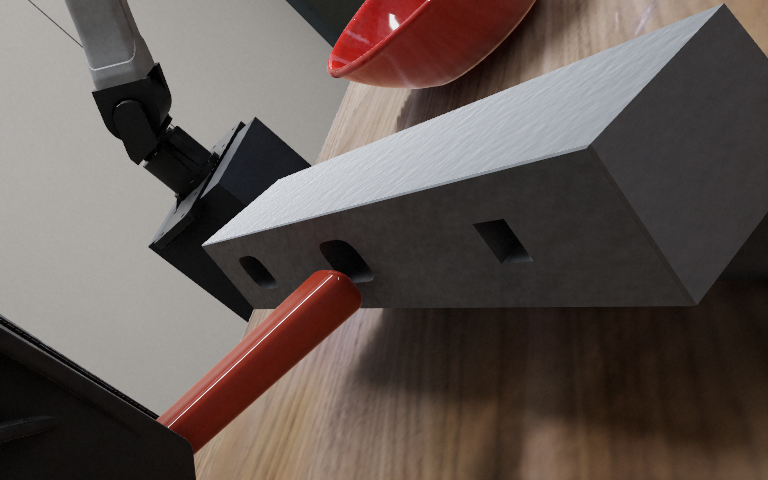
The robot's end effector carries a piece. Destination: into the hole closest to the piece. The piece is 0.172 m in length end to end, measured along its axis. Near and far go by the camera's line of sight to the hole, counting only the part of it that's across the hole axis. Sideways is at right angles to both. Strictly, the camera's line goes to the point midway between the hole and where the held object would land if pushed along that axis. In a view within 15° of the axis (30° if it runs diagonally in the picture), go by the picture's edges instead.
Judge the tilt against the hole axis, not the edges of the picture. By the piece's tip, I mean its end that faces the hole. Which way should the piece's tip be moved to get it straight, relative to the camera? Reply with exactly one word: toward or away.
away

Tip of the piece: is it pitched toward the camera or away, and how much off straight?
Toward, 5°

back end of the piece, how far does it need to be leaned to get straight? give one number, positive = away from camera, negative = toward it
-5°

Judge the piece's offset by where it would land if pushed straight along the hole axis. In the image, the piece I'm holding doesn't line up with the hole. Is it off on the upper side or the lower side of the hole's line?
lower
